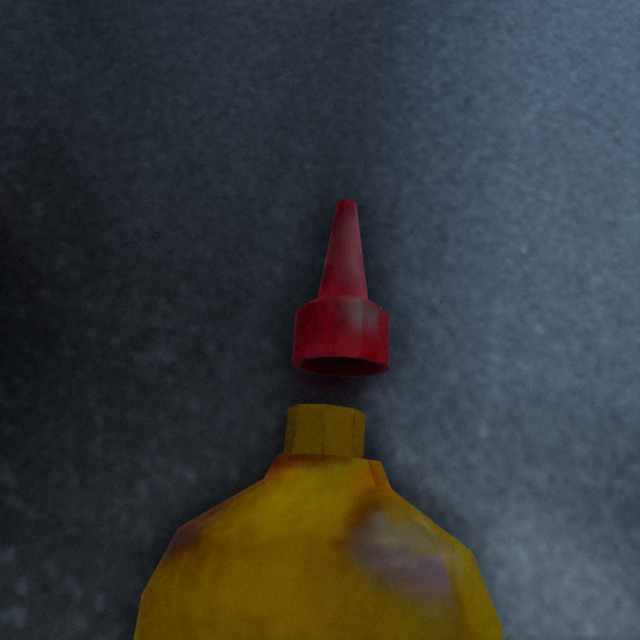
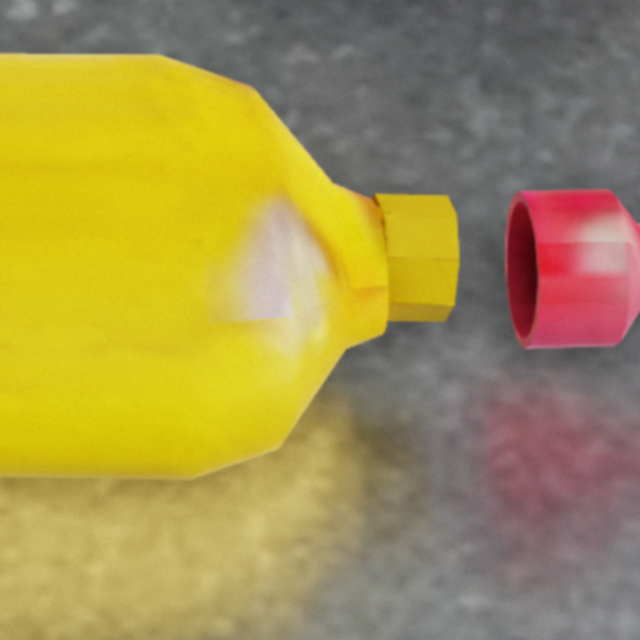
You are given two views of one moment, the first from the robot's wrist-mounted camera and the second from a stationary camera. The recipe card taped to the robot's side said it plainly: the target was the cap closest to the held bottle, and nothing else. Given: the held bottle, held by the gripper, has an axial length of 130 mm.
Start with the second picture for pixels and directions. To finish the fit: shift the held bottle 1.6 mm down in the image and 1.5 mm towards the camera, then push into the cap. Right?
Not yet. Swing the held bottle's rear end 2.4° down in the image, pivoting on its leading end. Then make that move, and push it straight in.
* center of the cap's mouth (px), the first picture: [340, 366]
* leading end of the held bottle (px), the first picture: [326, 411]
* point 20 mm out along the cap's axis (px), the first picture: [334, 468]
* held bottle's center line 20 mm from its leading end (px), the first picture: [318, 519]
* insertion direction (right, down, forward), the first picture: [0.07, -0.95, 0.31]
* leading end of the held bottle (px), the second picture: [446, 258]
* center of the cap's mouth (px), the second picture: [523, 270]
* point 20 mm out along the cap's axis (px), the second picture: [361, 273]
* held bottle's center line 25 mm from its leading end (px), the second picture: [244, 254]
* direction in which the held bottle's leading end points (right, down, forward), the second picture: [0.98, 0.02, 0.22]
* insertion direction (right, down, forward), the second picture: [0.98, -0.03, 0.19]
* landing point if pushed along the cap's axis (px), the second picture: [520, 257]
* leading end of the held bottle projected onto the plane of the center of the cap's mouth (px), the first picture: [329, 365]
